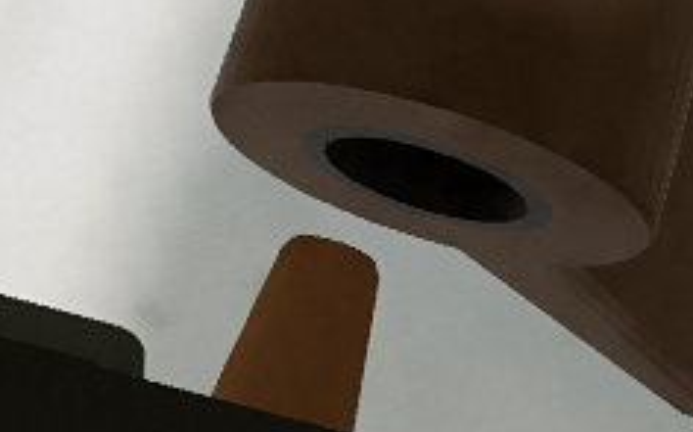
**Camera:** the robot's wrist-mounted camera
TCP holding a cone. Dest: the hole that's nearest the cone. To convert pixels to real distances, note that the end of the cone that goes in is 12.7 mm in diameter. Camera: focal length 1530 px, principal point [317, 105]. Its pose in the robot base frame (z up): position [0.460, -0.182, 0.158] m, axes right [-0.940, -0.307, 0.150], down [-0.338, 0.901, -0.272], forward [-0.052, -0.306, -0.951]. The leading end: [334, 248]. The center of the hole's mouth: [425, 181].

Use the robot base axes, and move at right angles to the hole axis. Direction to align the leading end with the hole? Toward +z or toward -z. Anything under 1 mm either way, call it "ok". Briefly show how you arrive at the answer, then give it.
Move to the right ≈ 5.1 mm, along [-0.99, 0.00, 0.12]
Move further from the camera ≈ 5.2 mm, along [-0.12, 0.00, -0.99]
z: 5.1 × 0.12 + 5.2 × -0.99 = -4.5 mm
Answer: -z
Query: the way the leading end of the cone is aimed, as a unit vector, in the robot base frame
[0.01, -1.00, -0.03]
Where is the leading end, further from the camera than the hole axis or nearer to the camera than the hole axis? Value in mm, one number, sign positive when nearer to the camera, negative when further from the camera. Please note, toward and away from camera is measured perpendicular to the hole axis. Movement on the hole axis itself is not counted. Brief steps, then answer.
Leading end at [334, 248], hole at [425, 181]
Gap along the axis ≈ 8.7 mm
Pushed straight in, it lands at [369, 143]
Its miss has a component of 19.2 px nearer to the camera
Scale that way ≈ 3.67 px/mm
Offset = 19.2 / 3.67 = 5.2 mm
Answer: 5.2
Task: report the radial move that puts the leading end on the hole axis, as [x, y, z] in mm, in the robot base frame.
[-5.7, 0.0, -4.6]
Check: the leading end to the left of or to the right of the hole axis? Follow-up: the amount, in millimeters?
Left, 5.1 mm
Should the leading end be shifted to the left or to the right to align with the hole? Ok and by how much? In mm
Right, 5.1 mm
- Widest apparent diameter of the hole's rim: 212 px
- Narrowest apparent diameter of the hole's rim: 60 px
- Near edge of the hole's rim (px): [437, 151]
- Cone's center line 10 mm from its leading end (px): [295, 374]
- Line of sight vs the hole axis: 74°
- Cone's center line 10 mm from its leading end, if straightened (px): [293, 374]
